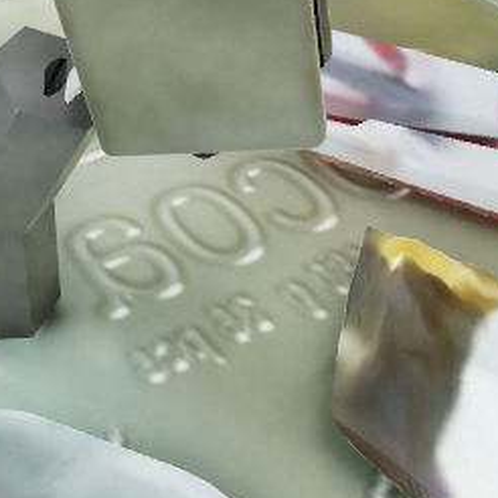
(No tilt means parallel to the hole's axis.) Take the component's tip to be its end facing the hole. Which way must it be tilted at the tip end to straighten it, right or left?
right
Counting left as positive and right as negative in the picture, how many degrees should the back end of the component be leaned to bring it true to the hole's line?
9°
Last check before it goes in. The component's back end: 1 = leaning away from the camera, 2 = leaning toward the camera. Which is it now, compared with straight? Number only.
2
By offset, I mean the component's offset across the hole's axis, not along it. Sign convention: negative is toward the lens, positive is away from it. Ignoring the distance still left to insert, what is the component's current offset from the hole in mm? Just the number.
-1.1
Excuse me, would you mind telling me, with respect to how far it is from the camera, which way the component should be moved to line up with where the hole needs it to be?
Farther from the camera
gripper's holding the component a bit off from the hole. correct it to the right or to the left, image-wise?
to the left
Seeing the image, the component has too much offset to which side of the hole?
The right
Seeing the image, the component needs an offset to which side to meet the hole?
The left
